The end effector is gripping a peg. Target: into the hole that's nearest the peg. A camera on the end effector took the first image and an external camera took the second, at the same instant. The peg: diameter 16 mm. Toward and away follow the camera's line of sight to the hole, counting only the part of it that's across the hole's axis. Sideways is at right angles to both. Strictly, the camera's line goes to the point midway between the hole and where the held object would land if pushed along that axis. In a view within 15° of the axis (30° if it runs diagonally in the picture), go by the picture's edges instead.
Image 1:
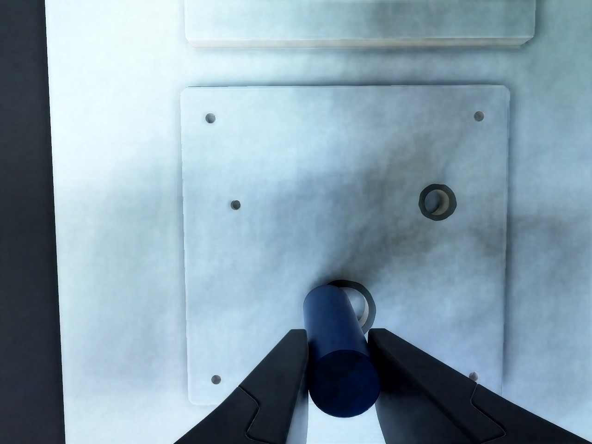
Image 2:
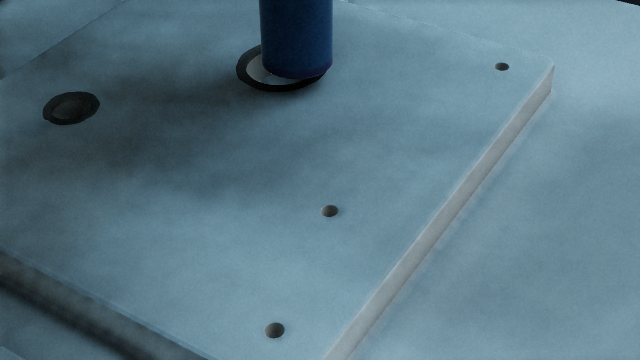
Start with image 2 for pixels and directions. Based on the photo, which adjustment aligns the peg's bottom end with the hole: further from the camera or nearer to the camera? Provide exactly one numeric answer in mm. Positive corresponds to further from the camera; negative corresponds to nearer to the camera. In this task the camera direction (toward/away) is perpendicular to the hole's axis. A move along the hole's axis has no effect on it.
6
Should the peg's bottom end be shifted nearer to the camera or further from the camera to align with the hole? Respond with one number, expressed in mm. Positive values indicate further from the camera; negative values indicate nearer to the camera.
6
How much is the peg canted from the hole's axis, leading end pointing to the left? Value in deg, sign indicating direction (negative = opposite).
3
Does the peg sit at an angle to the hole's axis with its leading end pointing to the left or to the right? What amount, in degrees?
left, 3 degrees
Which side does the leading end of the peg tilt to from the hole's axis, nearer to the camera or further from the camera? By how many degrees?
nearer, 3 degrees
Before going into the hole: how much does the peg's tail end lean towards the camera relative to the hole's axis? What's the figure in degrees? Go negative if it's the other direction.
-3
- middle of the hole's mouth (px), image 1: [344, 311]
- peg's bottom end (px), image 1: [326, 307]
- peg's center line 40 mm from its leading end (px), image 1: [340, 365]
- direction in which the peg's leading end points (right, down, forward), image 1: [-0.01, -0.14, 0.99]
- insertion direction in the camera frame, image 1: [-0.01, -0.06, 1.00]
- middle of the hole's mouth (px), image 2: [282, 64]
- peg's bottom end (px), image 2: [297, 62]
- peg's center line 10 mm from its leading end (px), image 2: [296, 22]
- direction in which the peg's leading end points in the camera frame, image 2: [0.01, 0.80, 0.60]
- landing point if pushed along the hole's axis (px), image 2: [298, 77]
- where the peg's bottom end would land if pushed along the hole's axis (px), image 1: [325, 304]
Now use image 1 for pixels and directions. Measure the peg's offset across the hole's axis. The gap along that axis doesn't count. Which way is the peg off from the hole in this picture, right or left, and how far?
Left, 5 mm
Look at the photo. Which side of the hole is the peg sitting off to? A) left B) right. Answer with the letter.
A
